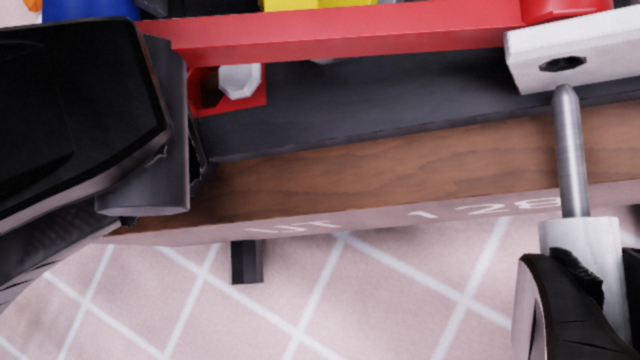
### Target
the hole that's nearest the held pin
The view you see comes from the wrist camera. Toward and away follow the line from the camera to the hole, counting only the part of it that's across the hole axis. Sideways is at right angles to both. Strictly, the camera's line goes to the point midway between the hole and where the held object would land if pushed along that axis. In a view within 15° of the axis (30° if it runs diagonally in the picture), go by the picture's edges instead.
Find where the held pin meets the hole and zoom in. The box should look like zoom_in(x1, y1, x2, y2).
zoom_in(380, 50, 640, 310)
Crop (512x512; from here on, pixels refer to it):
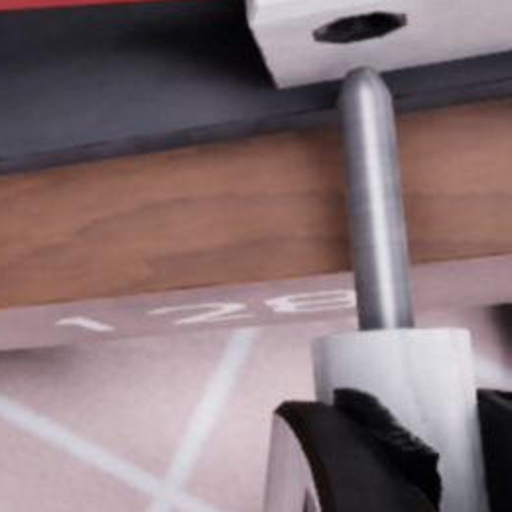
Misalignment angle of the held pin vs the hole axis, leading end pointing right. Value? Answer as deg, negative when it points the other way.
+1
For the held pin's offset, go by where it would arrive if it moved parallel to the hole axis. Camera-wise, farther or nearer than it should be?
Farther
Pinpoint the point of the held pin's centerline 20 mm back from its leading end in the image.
[381, 270]
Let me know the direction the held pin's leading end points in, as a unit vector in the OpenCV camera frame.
[-0.04, -0.99, 0.15]
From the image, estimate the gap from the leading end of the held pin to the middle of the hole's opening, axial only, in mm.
1.2
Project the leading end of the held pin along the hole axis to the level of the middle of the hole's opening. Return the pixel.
[359, 58]
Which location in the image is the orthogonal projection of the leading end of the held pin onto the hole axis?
[360, 40]
